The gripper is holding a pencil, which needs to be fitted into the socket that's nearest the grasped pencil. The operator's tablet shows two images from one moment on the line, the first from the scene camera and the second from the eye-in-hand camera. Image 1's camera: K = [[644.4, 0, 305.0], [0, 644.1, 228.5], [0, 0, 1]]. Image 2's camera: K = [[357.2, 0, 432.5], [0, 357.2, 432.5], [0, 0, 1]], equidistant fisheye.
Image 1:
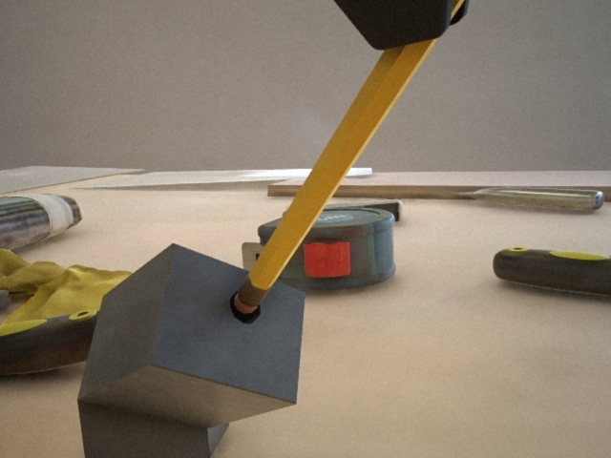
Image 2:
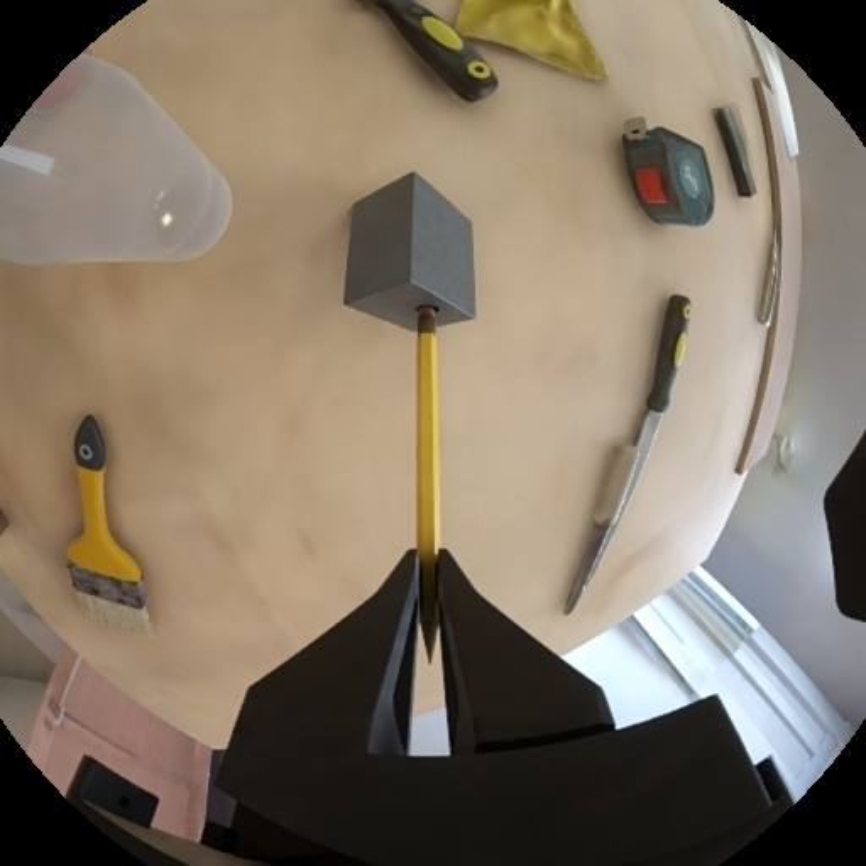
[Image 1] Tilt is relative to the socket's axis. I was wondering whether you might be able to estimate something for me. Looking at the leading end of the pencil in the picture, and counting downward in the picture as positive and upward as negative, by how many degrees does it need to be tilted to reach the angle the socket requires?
-17°
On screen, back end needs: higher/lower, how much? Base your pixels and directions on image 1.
Lower, 17°
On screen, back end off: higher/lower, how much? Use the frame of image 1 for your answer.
Higher, 17°
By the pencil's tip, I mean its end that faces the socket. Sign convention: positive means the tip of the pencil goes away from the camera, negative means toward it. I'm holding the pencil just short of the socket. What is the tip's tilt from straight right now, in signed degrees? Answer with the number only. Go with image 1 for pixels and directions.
4
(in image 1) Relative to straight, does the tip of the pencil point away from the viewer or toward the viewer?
away
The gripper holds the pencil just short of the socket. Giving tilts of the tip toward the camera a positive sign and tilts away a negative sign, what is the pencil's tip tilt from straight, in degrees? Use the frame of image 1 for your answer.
-4°
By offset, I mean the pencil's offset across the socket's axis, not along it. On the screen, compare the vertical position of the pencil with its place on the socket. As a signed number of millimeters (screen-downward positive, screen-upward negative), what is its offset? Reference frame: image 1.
-1 mm
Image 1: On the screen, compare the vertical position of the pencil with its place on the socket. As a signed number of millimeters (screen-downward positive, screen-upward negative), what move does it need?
+1 mm
